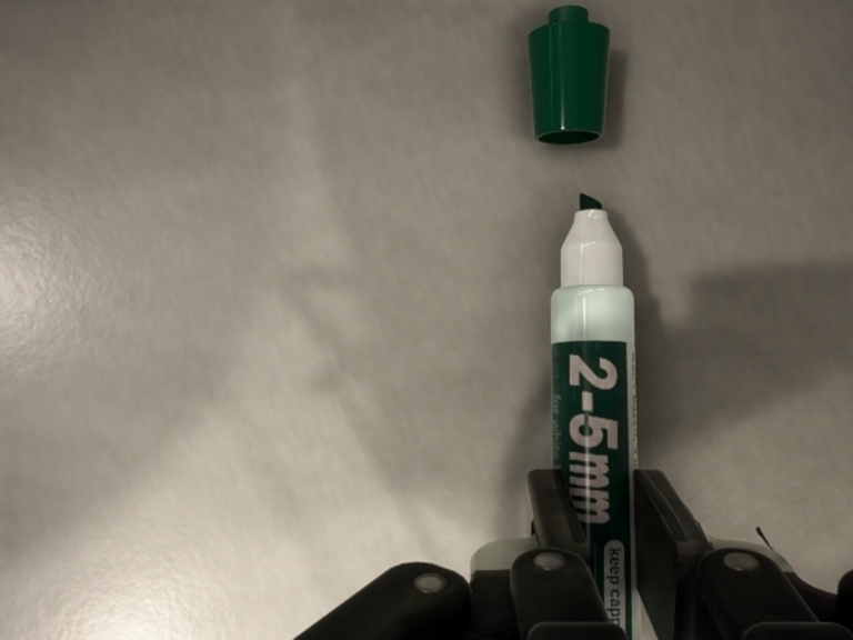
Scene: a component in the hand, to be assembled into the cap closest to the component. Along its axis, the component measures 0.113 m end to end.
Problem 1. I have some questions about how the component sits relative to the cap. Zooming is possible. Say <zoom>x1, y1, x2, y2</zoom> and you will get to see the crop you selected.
<zoom>430, 110, 680, 360</zoom>
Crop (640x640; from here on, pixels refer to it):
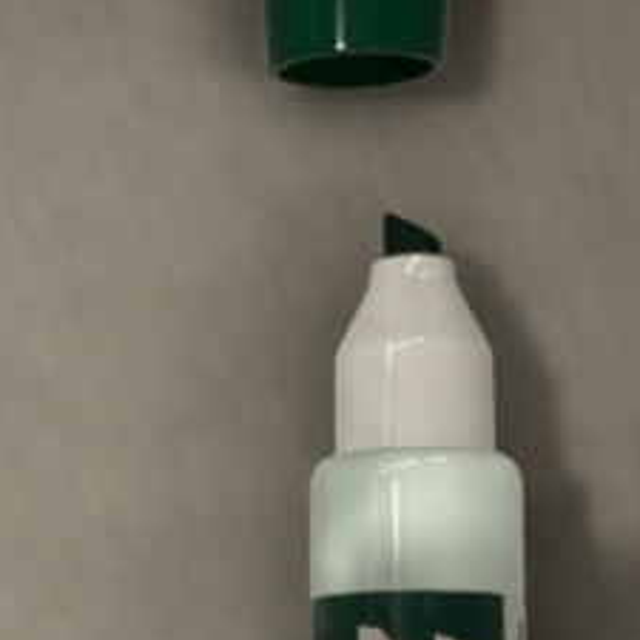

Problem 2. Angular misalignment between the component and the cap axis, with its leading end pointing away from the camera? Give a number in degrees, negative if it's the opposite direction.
8

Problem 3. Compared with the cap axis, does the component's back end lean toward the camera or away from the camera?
toward

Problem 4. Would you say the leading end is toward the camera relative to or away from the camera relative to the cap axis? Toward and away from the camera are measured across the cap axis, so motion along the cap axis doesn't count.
toward

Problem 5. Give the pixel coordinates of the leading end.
(400, 211)

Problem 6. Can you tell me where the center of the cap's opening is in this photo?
(355, 70)

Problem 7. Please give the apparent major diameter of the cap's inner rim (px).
155 px

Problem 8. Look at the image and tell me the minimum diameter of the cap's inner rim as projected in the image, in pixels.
33 px

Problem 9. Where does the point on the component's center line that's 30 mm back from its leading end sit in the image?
(404, 560)

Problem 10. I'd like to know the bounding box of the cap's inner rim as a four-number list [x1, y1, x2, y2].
[279, 53, 433, 87]

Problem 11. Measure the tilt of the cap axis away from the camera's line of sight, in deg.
78°

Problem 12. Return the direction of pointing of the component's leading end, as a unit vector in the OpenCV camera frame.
[0.01, -0.99, 0.13]

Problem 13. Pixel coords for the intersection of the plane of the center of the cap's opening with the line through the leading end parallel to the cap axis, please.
(399, 56)

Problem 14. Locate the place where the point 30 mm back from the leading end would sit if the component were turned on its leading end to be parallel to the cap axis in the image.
(402, 563)
